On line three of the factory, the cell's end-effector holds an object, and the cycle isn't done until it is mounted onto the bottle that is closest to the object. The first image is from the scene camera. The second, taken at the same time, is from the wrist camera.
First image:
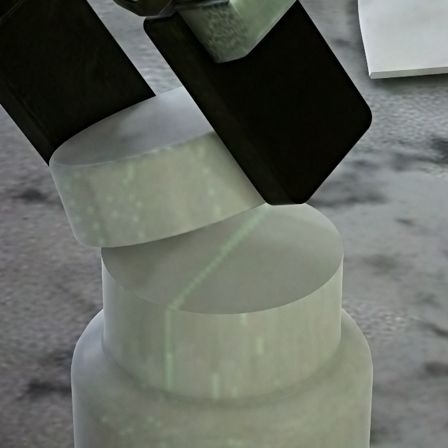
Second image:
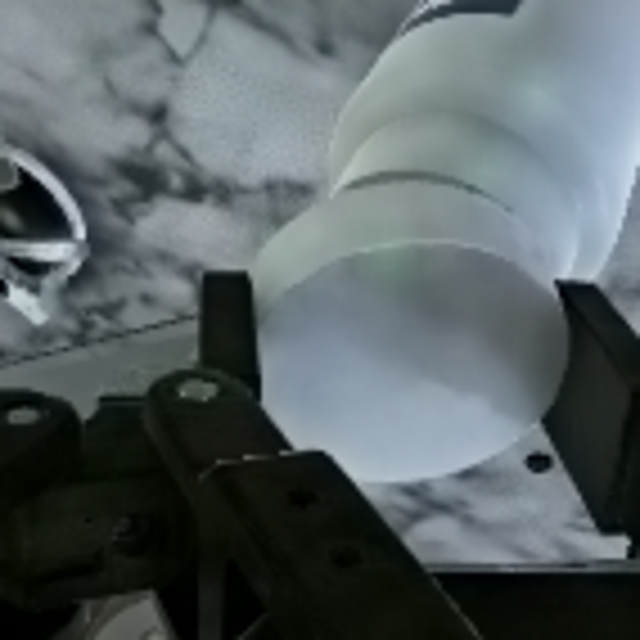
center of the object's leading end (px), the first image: [212, 188]
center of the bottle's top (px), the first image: [223, 245]
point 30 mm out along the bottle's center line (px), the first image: [223, 88]
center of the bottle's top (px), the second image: [430, 279]
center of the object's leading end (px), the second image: [397, 311]
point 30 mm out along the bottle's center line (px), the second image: [366, 408]
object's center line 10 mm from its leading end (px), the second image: [405, 358]
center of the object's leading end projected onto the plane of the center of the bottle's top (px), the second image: [424, 257]
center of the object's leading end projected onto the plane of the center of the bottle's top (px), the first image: [212, 257]
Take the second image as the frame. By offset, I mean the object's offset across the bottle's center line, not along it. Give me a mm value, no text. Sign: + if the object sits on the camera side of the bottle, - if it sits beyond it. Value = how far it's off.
3.4
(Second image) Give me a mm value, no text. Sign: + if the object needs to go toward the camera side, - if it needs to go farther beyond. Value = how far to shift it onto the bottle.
-3.4
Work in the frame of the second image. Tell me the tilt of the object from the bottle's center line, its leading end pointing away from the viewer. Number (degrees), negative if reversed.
9
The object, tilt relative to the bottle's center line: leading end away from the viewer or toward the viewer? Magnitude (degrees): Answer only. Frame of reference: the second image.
9° away
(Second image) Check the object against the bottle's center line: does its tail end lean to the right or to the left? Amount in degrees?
24° right
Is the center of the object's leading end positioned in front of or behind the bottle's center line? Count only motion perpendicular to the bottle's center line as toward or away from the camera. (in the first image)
in front
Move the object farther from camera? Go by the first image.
Yes
